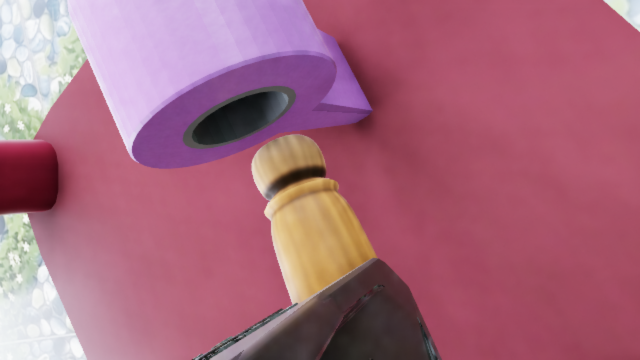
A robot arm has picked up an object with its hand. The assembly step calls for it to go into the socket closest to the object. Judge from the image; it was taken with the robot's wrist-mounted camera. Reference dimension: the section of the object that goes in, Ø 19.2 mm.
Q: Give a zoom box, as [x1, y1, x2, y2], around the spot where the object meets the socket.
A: [160, 0, 460, 300]
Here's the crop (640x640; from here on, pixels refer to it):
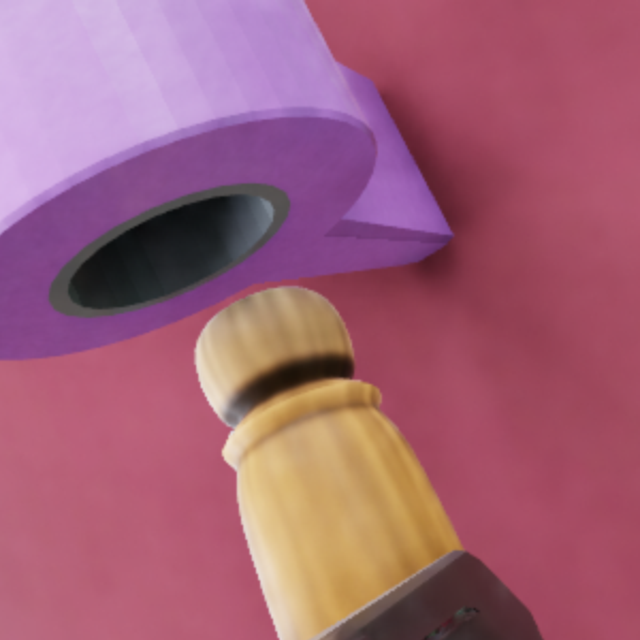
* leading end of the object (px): (259, 322)
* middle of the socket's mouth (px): (174, 255)
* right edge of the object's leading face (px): (325, 295)
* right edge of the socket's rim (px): (274, 209)
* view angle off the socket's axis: 70°
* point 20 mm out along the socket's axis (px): (253, 420)
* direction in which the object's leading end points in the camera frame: [-0.38, -0.85, 0.36]
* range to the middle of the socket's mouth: 9.1 cm
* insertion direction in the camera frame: [-0.44, -0.89, 0.12]
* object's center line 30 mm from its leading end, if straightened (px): (370, 549)
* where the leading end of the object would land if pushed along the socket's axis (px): (230, 262)

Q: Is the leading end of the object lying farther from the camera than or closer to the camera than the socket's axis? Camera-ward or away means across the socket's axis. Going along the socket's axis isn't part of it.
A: farther

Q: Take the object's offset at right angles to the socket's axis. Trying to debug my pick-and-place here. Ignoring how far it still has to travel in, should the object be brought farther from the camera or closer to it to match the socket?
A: Closer

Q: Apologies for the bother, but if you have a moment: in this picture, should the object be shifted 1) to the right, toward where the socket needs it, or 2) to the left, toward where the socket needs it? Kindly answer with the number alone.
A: 2

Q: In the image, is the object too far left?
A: No

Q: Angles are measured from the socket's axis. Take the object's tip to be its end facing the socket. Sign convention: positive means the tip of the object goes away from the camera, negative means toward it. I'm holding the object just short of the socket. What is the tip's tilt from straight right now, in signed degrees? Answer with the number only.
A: 14

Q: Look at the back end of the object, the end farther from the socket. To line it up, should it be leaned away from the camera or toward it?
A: Away

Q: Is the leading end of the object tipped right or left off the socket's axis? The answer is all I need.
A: right

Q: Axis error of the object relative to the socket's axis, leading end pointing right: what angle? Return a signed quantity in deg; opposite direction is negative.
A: +4
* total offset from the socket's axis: 11.8 mm
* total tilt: 15°
